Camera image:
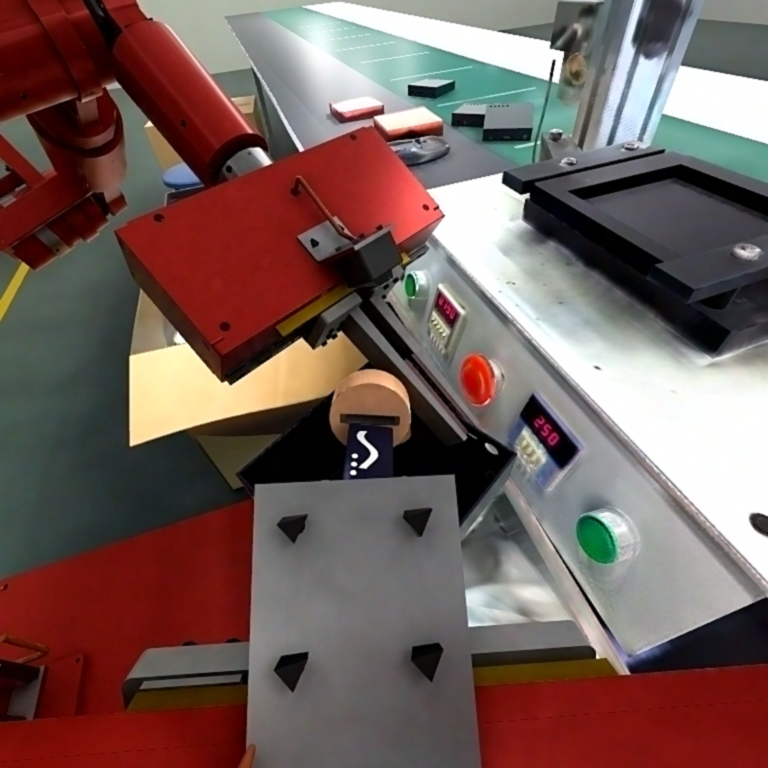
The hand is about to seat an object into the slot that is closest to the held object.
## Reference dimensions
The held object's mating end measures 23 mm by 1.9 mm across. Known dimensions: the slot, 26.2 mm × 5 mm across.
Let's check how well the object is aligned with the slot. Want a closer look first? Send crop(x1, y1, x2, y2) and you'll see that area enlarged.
crop(320, 390, 420, 490)
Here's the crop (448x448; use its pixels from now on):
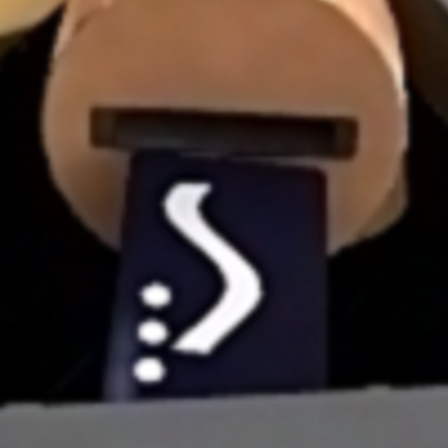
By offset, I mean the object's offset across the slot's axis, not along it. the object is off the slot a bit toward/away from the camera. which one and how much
away, 1.8 mm
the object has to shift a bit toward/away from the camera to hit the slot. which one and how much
toward, 1.8 mm
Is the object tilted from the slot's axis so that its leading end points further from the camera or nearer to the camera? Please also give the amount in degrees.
13 deg nearer
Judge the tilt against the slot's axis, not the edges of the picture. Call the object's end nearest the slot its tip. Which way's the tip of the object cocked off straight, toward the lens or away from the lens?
Toward
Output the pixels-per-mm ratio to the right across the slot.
8.5
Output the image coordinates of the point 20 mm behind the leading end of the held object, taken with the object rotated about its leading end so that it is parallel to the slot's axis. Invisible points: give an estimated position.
[222, 260]
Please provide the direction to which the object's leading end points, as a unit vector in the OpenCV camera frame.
[0.01, -0.62, 0.78]
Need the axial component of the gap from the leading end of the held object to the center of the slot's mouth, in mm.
3.7
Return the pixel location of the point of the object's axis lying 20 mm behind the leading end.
[222, 293]
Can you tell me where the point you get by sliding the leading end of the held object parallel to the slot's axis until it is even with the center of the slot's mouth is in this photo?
[230, 146]
